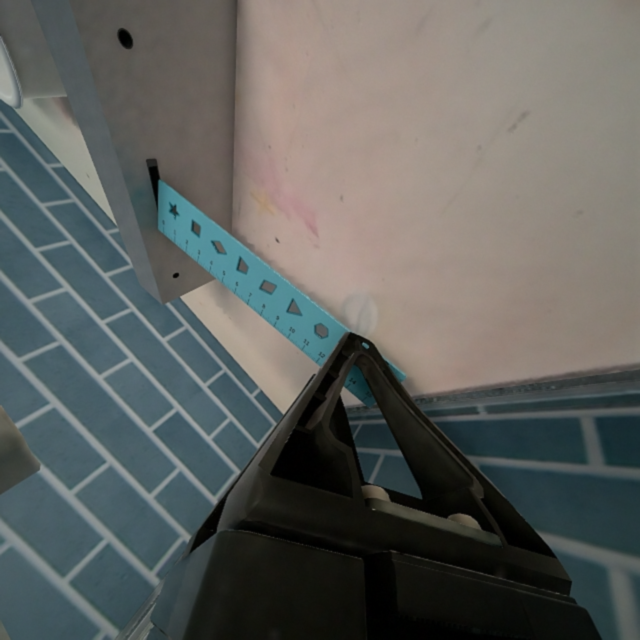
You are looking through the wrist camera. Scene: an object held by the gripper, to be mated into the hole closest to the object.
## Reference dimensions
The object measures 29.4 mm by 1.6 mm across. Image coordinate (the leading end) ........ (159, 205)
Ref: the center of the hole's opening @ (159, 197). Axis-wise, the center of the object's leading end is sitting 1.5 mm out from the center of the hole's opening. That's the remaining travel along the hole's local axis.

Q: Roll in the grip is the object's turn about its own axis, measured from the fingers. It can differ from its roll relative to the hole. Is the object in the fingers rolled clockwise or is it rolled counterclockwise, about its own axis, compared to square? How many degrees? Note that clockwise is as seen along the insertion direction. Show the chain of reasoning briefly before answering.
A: Across its leading end, its midline runs from (159, 229) to (159, 179)
Square in the fingers, that would run from (158, 229) to (160, 179)
So it's rolled about 2° counterclockwise
Answer: 2° counterclockwise

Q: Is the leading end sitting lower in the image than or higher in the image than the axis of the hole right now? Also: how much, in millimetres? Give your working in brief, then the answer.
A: Leading end at (159, 205), hole at (159, 197)
Gap along the axis ≈ 1.5 mm
Pushed straight in, it lands at (157, 204)
Its miss has a component of 6.6 px toward the bottom of the picture
Scale that way ≈ 1.76 px/mm
Offset = 6.6 / 1.76 = 3.8 mm
Answer: 3.8 mm lower

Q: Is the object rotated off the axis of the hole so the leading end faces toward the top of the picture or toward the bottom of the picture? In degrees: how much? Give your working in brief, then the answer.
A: Leading end at (159, 205)
50 mm back along its center line: (221, 256)
If it were straight, that would be at (220, 254)
The difference has a component of 1.3 px toward the bottom of the picture
At about 1.87 px/mm, that's 1.3 / 1.87 = 0.7 mm
Its rear end leans asin(0.7 / 50) = 1° that way, so its leading end points toward the top of the picture
Answer: 1° up

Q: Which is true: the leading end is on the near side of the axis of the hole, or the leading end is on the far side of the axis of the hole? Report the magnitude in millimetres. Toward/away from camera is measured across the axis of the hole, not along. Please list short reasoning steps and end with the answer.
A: Leading end at (159, 205), hole at (159, 197)
Gap along the axis ≈ 1.5 mm
Pushed straight in, it lands at (157, 204)
Its miss has a component of 3.5 px to the far side
Scale that way ≈ 1.79 px/mm
Offset = 3.5 / 1.79 = 2.0 mm
Answer: 2.0 mm to the far side

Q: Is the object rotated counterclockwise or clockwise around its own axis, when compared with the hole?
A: Clockwise

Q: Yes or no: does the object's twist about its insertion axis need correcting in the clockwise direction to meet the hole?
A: No

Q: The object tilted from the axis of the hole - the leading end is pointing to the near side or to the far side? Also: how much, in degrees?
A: 1° to the near side

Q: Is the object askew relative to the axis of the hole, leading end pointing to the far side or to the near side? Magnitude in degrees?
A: 1° to the near side

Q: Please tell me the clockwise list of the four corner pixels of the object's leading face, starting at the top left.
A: (158, 179), (161, 179), (160, 229), (157, 229)

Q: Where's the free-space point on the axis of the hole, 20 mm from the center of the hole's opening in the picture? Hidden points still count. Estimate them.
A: (183, 216)

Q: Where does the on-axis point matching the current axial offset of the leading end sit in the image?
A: (161, 198)
